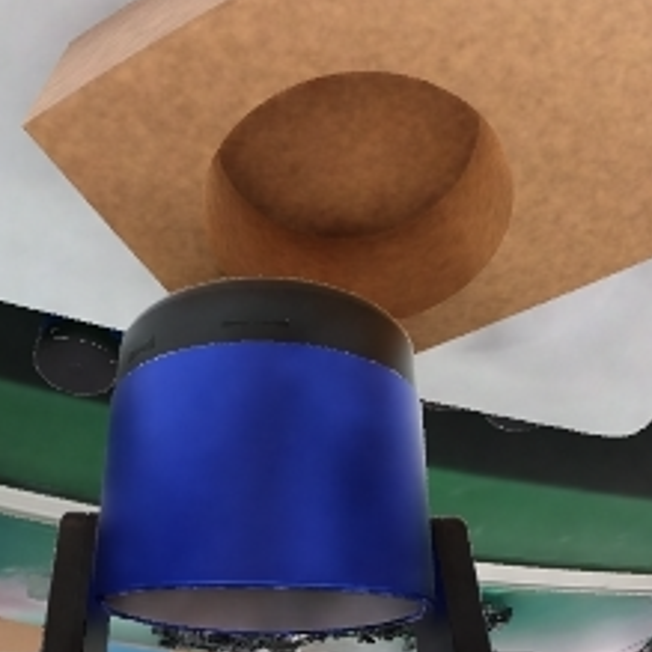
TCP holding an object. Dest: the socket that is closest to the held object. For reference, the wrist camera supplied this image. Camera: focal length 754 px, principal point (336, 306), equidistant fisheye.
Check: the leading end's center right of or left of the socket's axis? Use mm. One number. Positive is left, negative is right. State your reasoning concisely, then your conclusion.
Leading end at (267, 345), socket at (359, 215)
Gap along the axis ≈ 13.6 mm
Pushed straight in, it lands at (267, 299)
Its miss has a component of 96.7 px left
Scale that way ≈ 4.89 px/mm
Offset = 96.7 / 4.89 = 19.8 mm
Answer: 19.8
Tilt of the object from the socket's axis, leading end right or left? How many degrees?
right, 2°
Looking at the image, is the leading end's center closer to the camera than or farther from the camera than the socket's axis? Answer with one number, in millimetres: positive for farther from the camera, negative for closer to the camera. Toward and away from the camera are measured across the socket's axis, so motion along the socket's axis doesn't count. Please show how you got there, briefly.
Leading end at (267, 345), socket at (359, 215)
Gap along the axis ≈ 13.6 mm
Pushed straight in, it lands at (267, 299)
Its miss has a component of 79.1 px farther from the camera
Scale that way ≈ 3.77 px/mm
Offset = 79.1 / 3.77 = 21.0 mm
Answer: 21.0
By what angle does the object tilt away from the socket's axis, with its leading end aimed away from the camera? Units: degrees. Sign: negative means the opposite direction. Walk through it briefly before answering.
If it were straight, the object would be seen about 46° from end-on
It's seen about 61° from end-on
Its rear end leans 61 - 46 = 15° farther from the camera, so its leading end points closer to the camera
Answer: -15
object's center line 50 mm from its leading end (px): (264, 594)
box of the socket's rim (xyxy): [201, 71, 513, 326]
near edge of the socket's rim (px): (359, 71)
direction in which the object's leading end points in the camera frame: [-0.03, -0.85, 0.53]
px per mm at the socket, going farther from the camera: 4.1
